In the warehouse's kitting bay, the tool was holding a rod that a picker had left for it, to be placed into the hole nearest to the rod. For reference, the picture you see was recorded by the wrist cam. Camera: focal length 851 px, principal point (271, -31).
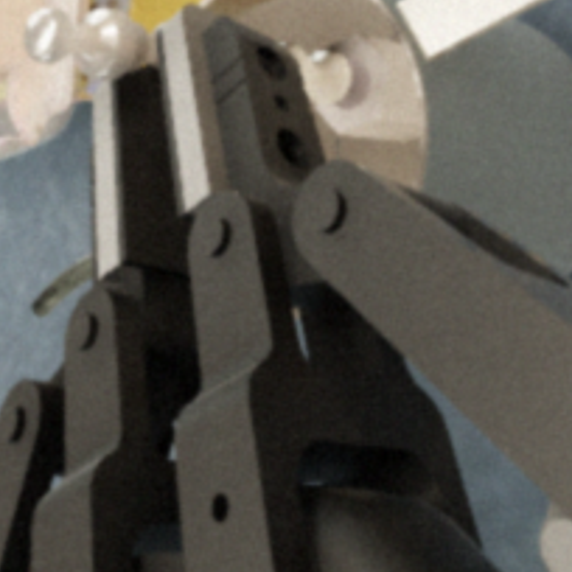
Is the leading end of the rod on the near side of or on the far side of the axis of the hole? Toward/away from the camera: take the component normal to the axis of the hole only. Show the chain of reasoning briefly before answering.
Leading end at (331, 77), hole at (347, 83)
Gap along the axis ≈ 12.9 mm
Pushed straight in, it lands at (362, 83)
Its miss has a component of 14.4 px to the near side
Scale that way ≈ 3.56 px/mm
Offset = 14.4 / 3.56 = 4.0 mm
Final answer: near side
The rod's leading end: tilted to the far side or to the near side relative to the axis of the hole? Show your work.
Leading end at (331, 77)
50 mm back along its center line: (174, 53)
If it were straight, that would be at (170, 46)
The difference has a component of 5.8 px to the near side
At about 3.92 px/mm, that's 5.8 / 3.92 = 1.5 mm
Its back end leans asin(1.5 / 50) = 2° that way, so its leading end points to the far side
Final answer: far side
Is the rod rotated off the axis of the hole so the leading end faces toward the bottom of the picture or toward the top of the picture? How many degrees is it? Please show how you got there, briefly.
Leading end at (331, 77)
50 mm back along its center line: (174, 53)
If it were straight, that would be at (170, 46)
The difference has a component of 6.7 px toward the bottom of the picture
At about 5.68 px/mm, that's 6.7 / 5.68 = 1.2 mm
Its back end leans asin(1.2 / 50) = 1° that way, so its leading end points toward the top of the picture
Final answer: 1 deg up
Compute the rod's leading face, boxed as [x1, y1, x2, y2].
[309, 51, 353, 103]
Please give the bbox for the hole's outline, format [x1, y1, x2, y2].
[326, 56, 370, 109]
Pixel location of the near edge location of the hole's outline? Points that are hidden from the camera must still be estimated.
(369, 87)
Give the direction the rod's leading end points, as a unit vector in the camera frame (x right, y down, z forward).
[0.61, 0.18, 0.77]
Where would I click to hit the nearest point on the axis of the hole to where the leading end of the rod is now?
(316, 77)
